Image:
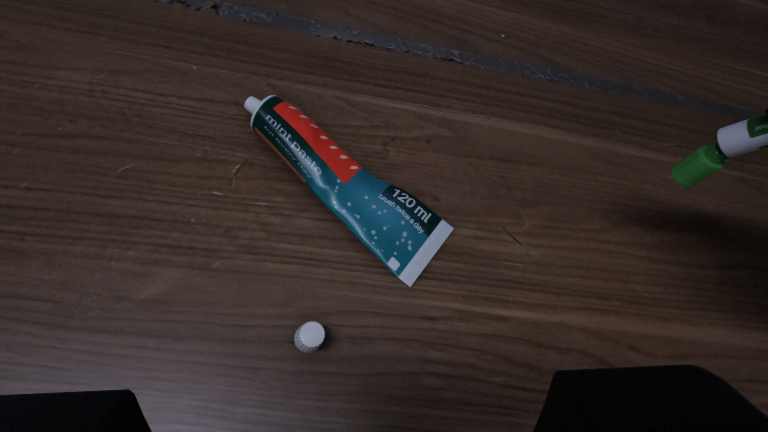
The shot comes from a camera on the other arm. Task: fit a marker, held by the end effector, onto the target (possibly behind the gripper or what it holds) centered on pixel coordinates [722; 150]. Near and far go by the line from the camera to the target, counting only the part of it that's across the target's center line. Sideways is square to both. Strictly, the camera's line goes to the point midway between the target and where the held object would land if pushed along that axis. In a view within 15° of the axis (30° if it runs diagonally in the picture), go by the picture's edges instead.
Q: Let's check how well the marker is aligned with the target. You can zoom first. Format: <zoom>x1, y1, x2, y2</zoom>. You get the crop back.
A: <zoom>668, 90, 768, 190</zoom>
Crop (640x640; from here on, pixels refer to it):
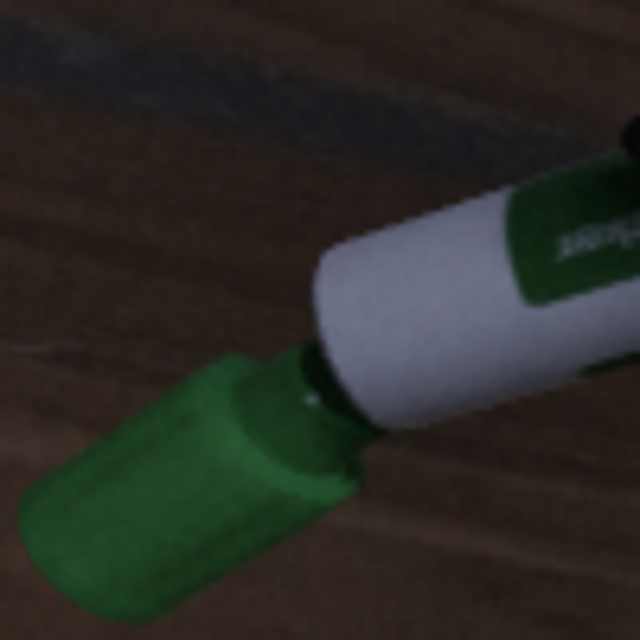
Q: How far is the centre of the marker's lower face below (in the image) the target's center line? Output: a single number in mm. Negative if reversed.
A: -2.4
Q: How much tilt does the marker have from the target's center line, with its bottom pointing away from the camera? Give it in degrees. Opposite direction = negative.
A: -6.9
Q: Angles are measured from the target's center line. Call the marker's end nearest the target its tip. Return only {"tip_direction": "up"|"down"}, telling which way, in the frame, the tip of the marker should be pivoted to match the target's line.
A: {"tip_direction": "down"}
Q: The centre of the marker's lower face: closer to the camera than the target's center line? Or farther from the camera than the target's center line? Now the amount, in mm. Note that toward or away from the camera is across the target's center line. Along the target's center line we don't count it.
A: 1.4 mm closer
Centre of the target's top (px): (348, 384)
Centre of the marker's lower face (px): (363, 339)
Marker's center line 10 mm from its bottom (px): (501, 297)
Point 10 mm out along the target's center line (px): (453, 314)
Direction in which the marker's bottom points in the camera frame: [-0.46, 0.21, 0.86]
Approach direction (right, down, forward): [-0.20, 0.46, 0.86]
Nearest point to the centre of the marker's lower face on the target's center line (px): (392, 355)
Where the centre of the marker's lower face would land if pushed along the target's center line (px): (319, 369)
